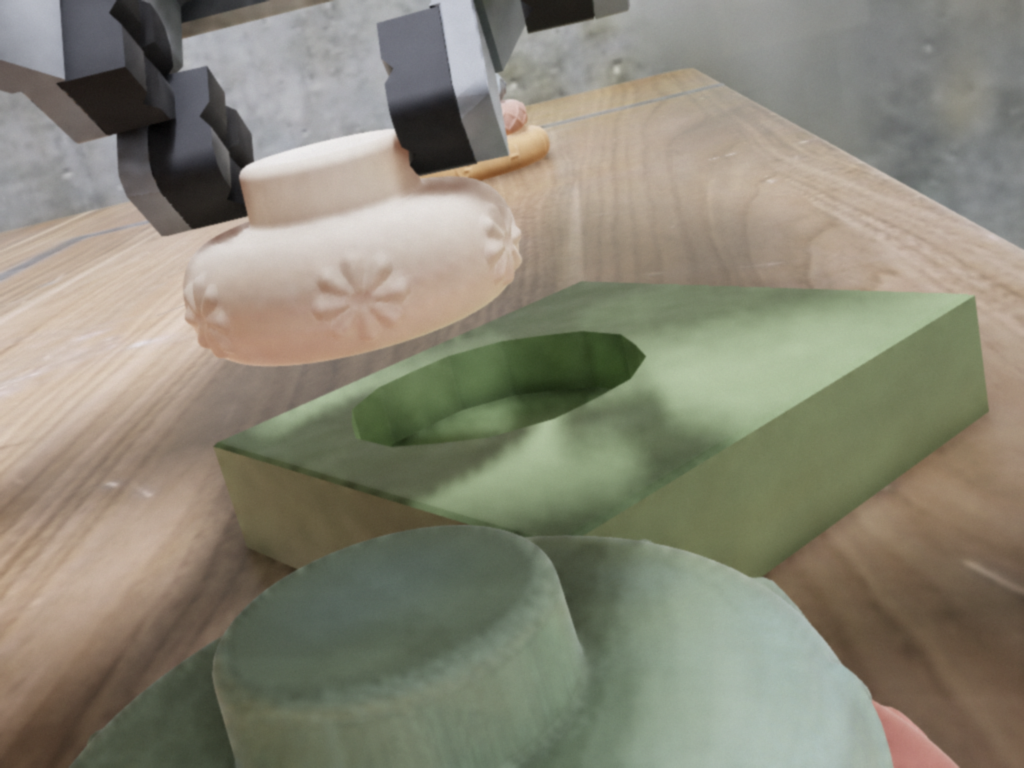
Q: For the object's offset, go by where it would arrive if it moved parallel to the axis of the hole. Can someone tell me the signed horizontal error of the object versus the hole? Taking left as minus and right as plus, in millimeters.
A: -17.7 mm

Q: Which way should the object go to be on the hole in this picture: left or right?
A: right

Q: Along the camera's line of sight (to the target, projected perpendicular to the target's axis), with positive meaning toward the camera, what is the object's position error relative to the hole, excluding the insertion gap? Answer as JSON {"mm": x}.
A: {"mm": 18.6}
